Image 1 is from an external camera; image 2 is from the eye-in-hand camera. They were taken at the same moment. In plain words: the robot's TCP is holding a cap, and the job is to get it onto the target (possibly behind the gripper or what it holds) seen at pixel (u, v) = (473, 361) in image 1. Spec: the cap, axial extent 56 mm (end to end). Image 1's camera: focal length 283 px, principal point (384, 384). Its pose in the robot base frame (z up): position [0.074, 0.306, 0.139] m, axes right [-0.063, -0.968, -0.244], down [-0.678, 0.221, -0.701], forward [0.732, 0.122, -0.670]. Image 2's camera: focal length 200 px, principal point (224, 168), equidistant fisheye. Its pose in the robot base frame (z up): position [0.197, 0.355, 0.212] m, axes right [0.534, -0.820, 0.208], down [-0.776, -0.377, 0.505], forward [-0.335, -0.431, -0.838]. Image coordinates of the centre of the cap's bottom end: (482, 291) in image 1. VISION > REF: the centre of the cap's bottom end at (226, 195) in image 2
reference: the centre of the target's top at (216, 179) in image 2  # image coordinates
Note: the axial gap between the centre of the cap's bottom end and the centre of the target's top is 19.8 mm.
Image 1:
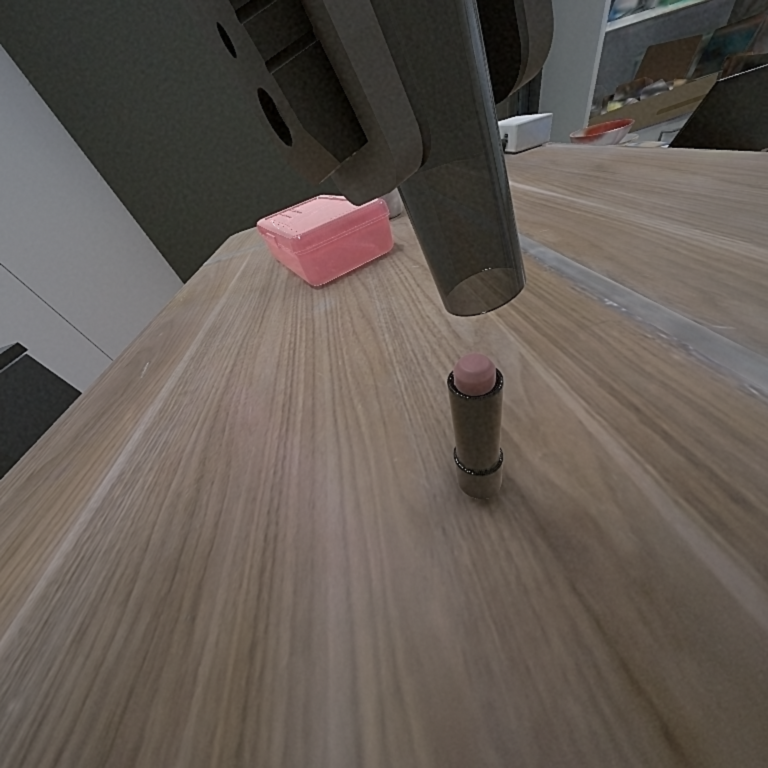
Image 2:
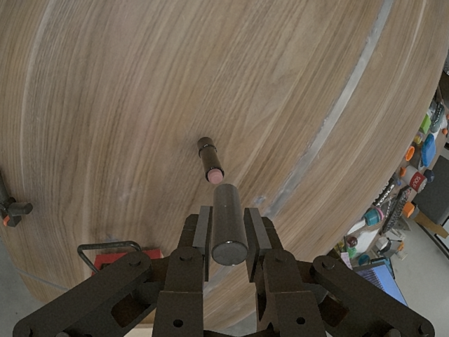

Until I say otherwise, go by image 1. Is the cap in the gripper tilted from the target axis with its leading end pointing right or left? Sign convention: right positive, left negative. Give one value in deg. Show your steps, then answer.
Leading end at (482, 291)
30 mm back along its center line: (438, 142)
If it were straight, that would be at (480, 122)
The difference has a component of 43.4 px left
At about 6.44 px/mm, that's 43.4 / 6.44 = 6.7 mm
Its back end leans asin(6.7 / 30) = 13° that way, so its leading end points right
Answer: +13
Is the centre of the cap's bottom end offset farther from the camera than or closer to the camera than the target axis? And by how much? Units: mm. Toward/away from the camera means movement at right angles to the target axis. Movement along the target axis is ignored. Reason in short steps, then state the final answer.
Image 1: leading end at (482, 291), target at (473, 361)
Image 2: leading end at (226, 195), target at (216, 179)
Let g be the gap along the axis, d the offset away from image 1's camera, and s the offset to the right in image 1
s ≈ 2.6 mm
In image 1 it looks 16.4 mm out along the axis: 0.75 g + 0.66 d - 0.01 s = 16.4
In image 2 it looks 12.4 mm out along the axis: 0.58 g - 0.38 d + 0.72 s = 12.4
Solving: g = 19.8 mm, d = 2.4 mm
Answer: 2.4 mm farther
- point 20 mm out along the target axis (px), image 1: (470, 296)
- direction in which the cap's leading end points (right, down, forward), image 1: [0.46, 0.64, 0.61]
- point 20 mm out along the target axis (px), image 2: (221, 195)
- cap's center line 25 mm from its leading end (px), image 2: (227, 216)
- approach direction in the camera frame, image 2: [-0.21, -0.51, 0.84]
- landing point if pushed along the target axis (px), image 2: (220, 179)
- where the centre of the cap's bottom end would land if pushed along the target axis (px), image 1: (483, 355)
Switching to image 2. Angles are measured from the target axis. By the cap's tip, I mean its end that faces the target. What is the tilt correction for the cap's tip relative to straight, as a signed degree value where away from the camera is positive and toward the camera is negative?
-10°
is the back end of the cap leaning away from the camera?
no
